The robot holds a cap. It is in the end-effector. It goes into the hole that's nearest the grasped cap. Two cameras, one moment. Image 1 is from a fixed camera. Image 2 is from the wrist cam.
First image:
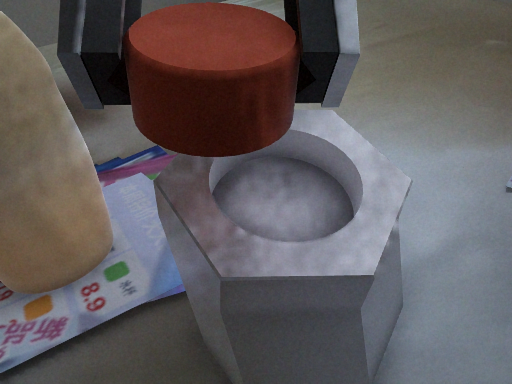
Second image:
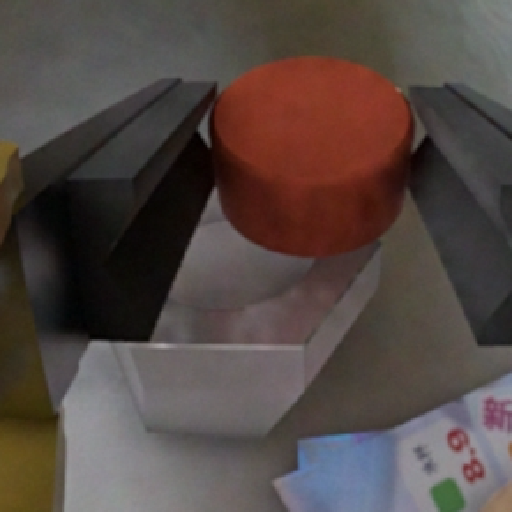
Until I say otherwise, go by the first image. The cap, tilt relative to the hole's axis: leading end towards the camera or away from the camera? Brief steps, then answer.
Leading end at x=214, y=109
20 mm back along its center line: x=213, y=32
If it were straight, that would be at x=213, y=37
The difference has a component of 5.8 px away from the camera
At about 2.38 px/mm, that's 5.8 / 2.38 = 2.4 mm
Its back end leans asin(2.4 / 20) = 7° that way, so its leading end points towards the camera
So: Towards
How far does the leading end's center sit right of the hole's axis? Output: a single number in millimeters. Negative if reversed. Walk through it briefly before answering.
Leading end at x=214, y=109, hole at x=286, y=179
Gap along the axis ≈ 20.8 mm
Pushed straight in, it lands at x=214, y=167
Its miss has a component of 72.0 px left
Scale that way ≈ 3.53 px/mm
Offset = 72.0 / 3.53 = 20.4 mm
So: -20.4
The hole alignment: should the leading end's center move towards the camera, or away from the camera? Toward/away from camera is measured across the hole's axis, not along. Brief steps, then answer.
The first image: leading end at x=214, y=109, hole at x=286, y=179
The second image: leading end at x=311, y=184, hole at x=228, y=241
Let g be the gap along the axis, d the offset away from the first image's camera, and s the offset to the right in the first image
s ≈ -20.4 mm
In the first image it looks 14.7 mm out along the axis: 0.69 g + 0.72 d + 0.08 s = 14.7
In the second image it looks 9.9 mm out along the axis: 0.74 g - 0.65 d + 0.18 s = 9.9
Solving: g = 20.8 mm, d = 2.8 mm
So: Towards
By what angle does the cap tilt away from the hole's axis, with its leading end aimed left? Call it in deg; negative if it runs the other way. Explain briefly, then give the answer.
Leading end at x=214, y=109
20 mm back along its center line: x=213, y=32
If it were straight, that would be at x=213, y=37
The difference has a component of 1.1 px left
At about 4.5 px/mm, that's 1.1 / 4.5 = 0.2 mm
Its back end leans asin(0.2 / 20) = 1° that way, so its leading end points right
So: -1
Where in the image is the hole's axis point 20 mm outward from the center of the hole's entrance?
x=294, y=124
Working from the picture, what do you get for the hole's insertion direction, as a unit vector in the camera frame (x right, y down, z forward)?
[-0.06, 0.67, 0.74]
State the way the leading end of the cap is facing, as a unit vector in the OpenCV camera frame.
[-0.05, 0.75, 0.66]
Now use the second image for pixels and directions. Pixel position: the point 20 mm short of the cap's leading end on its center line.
x=311, y=109
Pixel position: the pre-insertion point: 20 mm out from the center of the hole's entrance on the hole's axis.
x=220, y=174
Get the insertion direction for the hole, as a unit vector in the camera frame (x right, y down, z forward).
[0.00, 0.70, 0.71]
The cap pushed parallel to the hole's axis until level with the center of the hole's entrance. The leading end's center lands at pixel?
x=311, y=254
